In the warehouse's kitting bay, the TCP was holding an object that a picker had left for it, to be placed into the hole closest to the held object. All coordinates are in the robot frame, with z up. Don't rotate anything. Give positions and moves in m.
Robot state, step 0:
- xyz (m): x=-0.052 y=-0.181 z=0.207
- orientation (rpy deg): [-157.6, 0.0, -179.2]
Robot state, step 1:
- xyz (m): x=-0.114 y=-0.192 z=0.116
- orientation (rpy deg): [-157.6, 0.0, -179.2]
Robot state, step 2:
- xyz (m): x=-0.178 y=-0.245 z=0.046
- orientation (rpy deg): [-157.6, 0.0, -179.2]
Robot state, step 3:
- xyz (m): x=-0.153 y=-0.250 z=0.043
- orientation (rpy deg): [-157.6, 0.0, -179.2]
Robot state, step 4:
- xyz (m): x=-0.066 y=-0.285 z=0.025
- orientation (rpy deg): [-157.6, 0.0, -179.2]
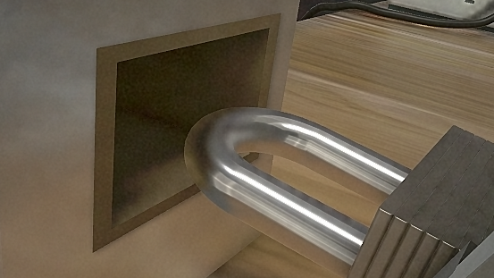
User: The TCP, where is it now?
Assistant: x=-0.066 y=-0.285 z=0.025
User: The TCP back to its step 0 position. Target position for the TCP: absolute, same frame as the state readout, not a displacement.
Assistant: x=-0.052 y=-0.181 z=0.207
